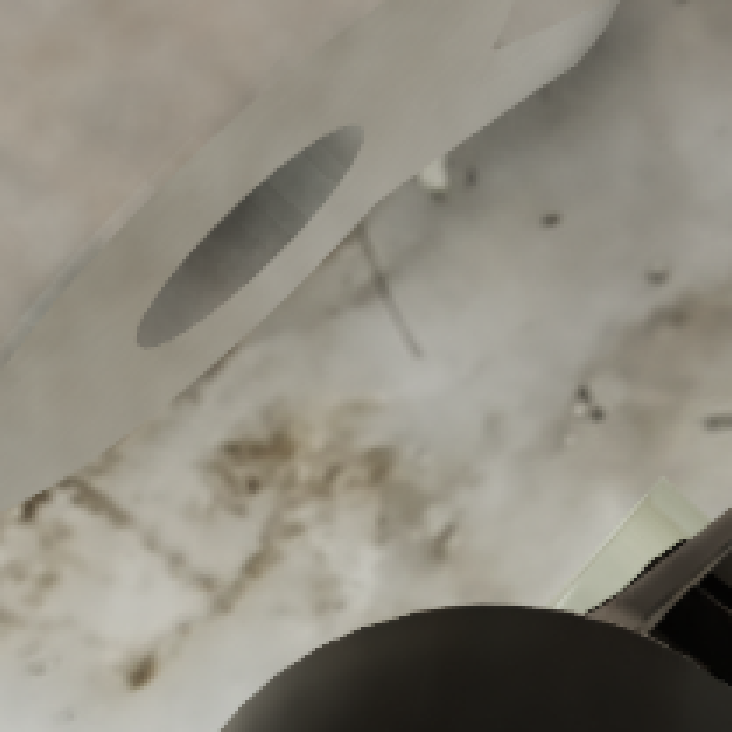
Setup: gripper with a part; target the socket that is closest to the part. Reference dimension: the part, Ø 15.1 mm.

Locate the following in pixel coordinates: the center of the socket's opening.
(253, 236)
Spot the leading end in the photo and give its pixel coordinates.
(578, 572)
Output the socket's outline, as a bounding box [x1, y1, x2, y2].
[136, 124, 364, 348]
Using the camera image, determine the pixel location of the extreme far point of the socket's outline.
(274, 257)
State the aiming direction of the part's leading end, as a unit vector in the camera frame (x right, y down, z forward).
[-0.75, -0.66, 0.01]
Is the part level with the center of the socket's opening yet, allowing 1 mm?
No
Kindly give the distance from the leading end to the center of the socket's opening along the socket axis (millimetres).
28 mm
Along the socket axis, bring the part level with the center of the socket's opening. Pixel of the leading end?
(235, 255)
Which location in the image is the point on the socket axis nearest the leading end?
(595, 553)
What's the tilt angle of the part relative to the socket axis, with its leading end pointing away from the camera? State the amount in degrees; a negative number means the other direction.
1
